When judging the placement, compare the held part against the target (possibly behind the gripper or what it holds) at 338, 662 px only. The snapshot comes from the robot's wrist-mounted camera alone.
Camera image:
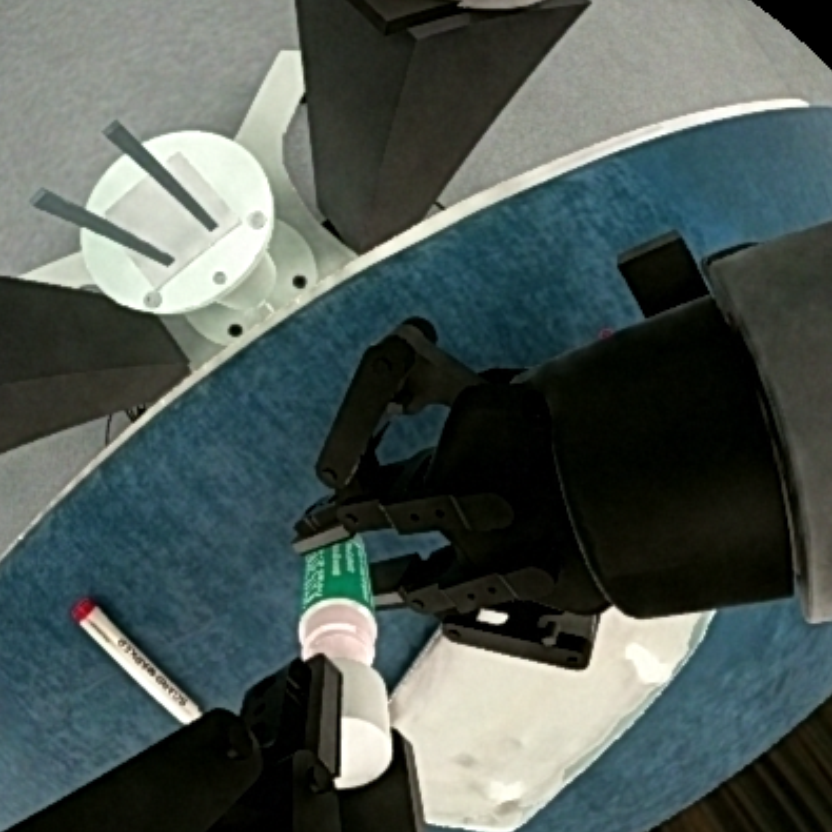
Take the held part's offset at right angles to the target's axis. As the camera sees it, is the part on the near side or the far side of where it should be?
the far side
